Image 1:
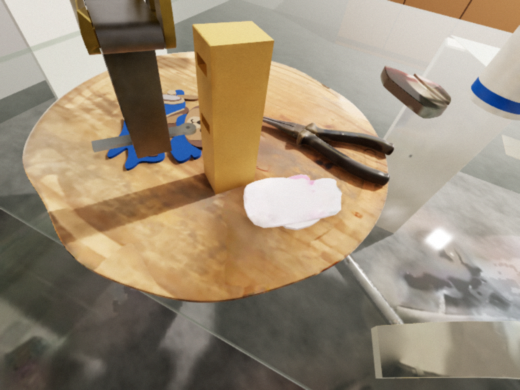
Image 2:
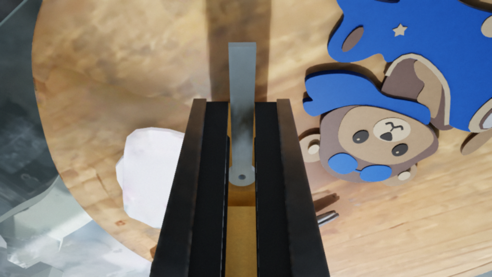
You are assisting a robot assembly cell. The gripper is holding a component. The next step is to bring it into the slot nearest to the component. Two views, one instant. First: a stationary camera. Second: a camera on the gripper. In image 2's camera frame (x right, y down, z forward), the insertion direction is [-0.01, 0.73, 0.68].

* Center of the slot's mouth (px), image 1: (205, 123)
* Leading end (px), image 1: (195, 127)
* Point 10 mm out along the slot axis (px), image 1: (192, 126)
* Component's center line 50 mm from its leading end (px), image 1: (120, 141)
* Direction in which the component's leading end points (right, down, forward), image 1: [0.88, -0.28, 0.39]
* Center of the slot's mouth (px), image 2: (241, 198)
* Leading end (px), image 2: (241, 183)
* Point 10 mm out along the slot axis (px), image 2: (241, 183)
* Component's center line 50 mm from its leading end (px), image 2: (242, 87)
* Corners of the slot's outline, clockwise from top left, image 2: (221, 191), (261, 191), (261, 206), (220, 206)
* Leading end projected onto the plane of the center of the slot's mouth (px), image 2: (241, 195)
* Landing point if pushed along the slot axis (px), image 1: (205, 125)
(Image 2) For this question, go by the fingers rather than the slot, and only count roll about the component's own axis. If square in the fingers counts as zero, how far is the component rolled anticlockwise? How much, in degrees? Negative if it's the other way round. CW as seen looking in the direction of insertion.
2
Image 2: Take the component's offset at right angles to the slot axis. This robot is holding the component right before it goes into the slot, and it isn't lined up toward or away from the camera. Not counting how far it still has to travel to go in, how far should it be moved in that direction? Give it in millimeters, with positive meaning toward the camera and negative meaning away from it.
+2 mm
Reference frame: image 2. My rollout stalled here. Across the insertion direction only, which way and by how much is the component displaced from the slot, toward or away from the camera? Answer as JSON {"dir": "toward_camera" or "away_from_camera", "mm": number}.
{"dir": "away_from_camera", "mm": 2}
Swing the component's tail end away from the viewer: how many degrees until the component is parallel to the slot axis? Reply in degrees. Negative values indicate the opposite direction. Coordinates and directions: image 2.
1
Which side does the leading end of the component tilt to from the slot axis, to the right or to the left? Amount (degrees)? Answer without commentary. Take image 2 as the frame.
0 deg
